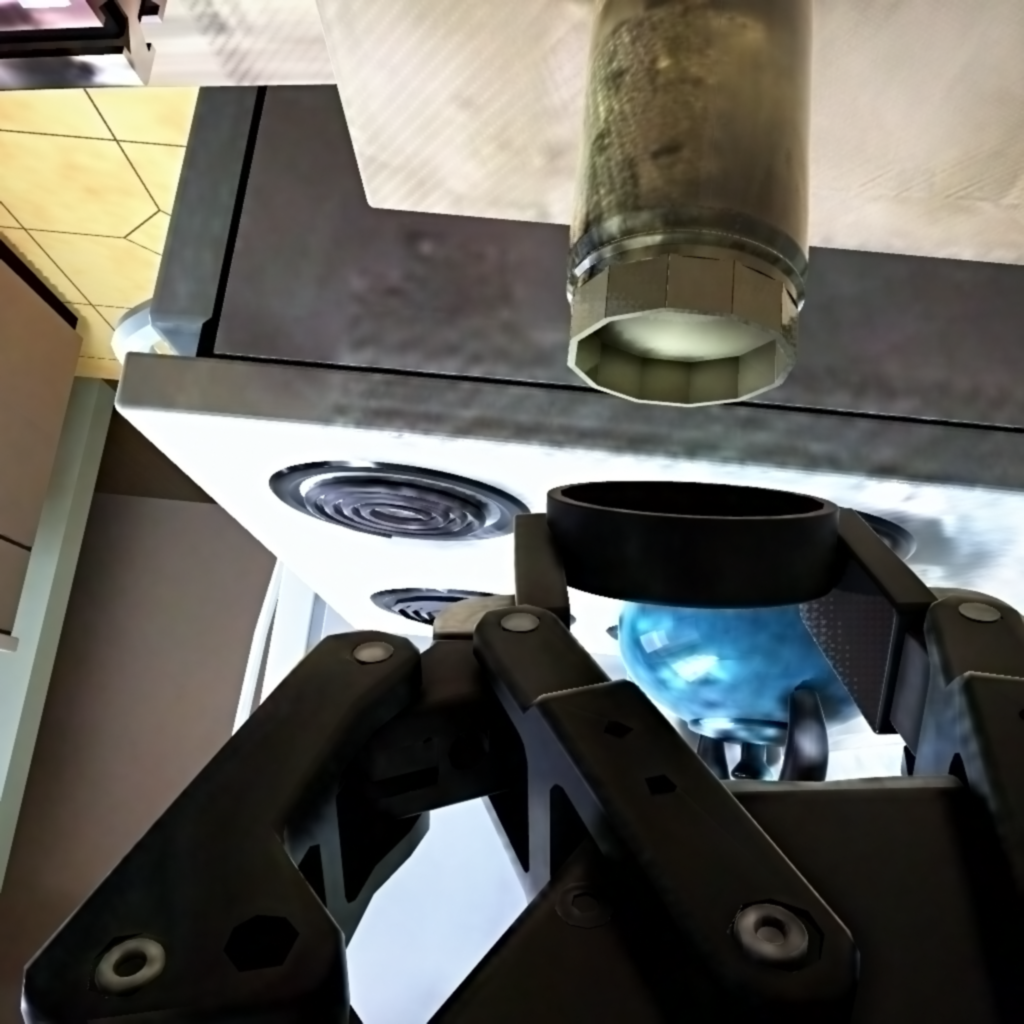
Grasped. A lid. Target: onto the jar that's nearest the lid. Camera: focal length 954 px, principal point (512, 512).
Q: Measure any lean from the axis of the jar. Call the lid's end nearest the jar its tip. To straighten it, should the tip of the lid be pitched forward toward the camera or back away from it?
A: The tip should be pitched back away from the camera.
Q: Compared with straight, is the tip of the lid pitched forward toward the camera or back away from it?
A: The tip is pitched forward toward the camera.
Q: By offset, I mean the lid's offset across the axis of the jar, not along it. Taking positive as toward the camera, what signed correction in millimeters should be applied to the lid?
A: -8 mm
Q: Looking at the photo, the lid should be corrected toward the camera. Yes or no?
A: No
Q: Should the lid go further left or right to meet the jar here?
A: left
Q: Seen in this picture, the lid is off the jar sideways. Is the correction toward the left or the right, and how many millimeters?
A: Toward the left, 3 mm
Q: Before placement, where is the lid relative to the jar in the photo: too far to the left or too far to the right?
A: It's too far to the right.
